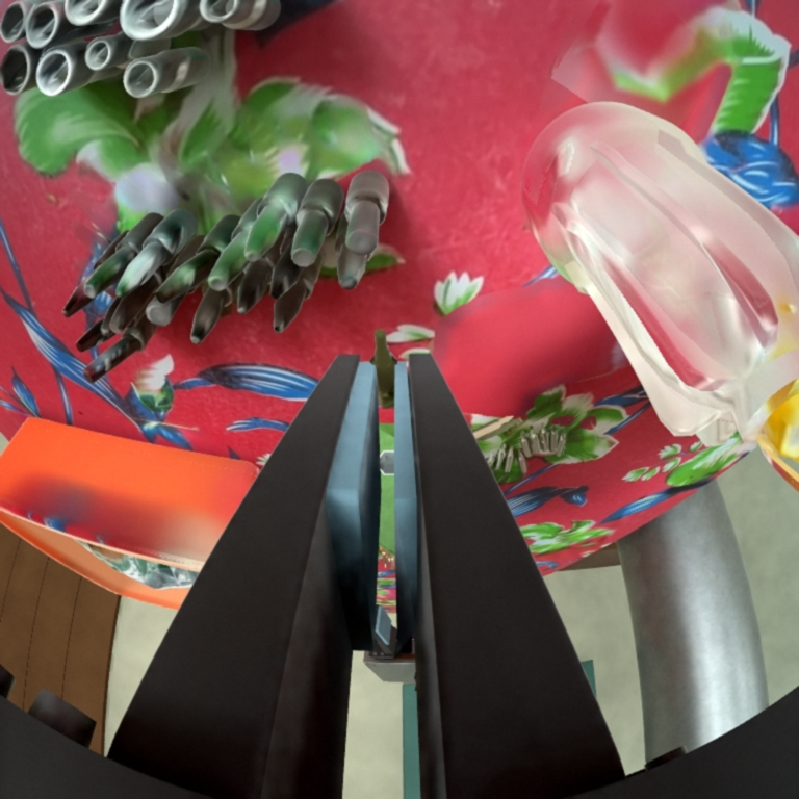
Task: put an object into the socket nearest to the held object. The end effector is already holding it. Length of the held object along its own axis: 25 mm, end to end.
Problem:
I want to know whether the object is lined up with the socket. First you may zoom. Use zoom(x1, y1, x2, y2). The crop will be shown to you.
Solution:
zoom(290, 330, 520, 560)
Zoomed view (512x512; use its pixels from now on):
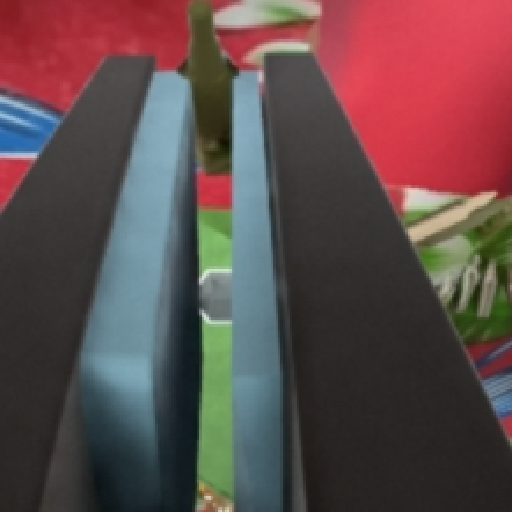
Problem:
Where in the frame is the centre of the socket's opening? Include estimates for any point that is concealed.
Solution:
[226, 296]
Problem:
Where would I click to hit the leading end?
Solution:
[219, 159]
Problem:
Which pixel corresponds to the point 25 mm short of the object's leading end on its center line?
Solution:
[199, 5]
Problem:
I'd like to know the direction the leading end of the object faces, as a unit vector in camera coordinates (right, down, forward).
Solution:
[0.03, 0.42, 0.90]
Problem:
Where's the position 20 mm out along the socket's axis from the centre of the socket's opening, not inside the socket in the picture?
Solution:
[218, 254]
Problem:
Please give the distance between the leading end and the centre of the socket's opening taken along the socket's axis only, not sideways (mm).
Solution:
56 mm
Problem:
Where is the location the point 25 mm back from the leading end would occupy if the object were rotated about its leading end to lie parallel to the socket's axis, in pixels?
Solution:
[197, 3]
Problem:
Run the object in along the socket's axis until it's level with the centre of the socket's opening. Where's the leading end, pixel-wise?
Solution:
[241, 315]
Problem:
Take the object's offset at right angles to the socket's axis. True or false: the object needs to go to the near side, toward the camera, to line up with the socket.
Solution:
False
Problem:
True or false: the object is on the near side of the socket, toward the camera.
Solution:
True
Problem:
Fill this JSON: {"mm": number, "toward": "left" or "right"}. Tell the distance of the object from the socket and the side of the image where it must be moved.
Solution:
{"mm": 2, "toward": "left"}
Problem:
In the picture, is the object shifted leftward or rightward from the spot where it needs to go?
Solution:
It's shifted rightward.
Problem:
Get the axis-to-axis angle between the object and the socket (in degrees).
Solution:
0 degrees
